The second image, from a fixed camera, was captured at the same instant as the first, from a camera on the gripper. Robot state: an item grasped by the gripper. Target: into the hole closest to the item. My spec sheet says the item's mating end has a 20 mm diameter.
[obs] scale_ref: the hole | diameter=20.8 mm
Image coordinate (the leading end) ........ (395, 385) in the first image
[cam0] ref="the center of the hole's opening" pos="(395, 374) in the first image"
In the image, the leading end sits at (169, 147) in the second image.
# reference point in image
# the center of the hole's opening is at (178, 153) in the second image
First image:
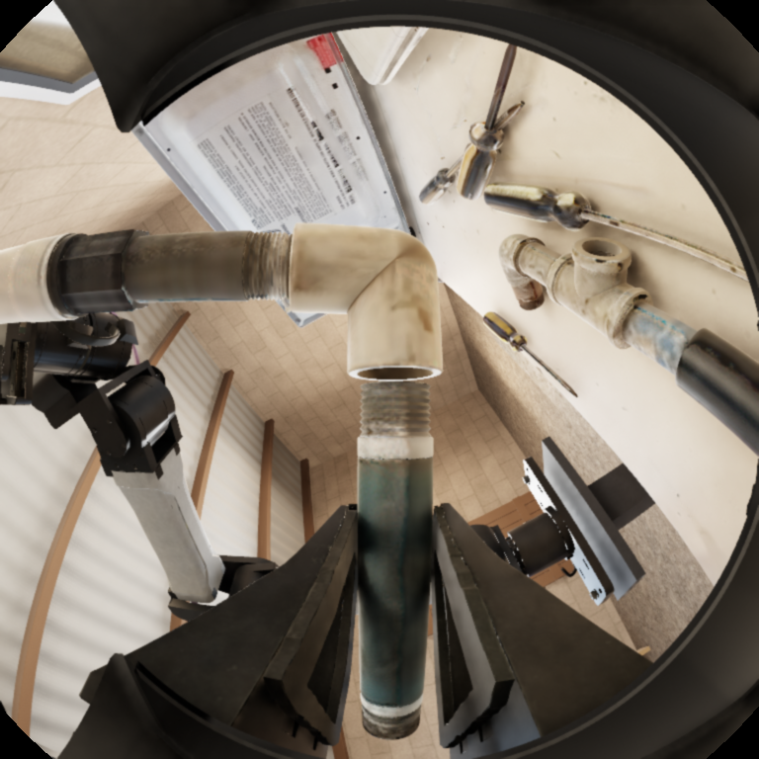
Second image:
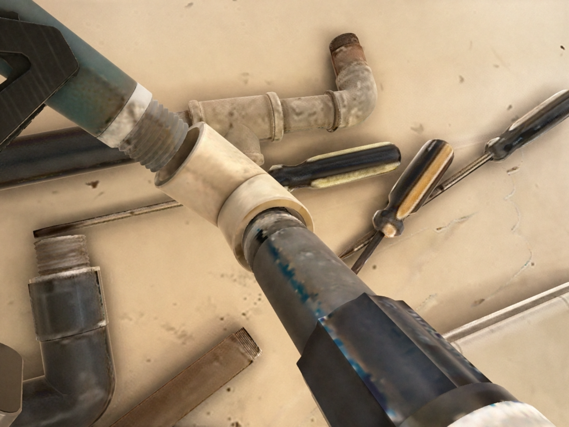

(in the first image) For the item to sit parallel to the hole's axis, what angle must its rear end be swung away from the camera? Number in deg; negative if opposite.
0.4
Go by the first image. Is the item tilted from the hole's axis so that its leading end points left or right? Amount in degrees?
0.8° right
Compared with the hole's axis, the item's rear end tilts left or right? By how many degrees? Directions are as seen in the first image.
0.8° left
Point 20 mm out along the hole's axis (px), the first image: (396, 444)
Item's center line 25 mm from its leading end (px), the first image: (395, 474)
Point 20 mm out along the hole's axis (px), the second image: (126, 115)
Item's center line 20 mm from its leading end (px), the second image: (115, 109)
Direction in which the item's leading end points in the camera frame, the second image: [0.68, 0.51, 0.53]
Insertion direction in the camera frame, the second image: [0.68, 0.52, 0.52]
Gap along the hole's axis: 3.4 mm
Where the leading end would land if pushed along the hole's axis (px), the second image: (178, 153)
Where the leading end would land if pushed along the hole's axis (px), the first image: (395, 374)
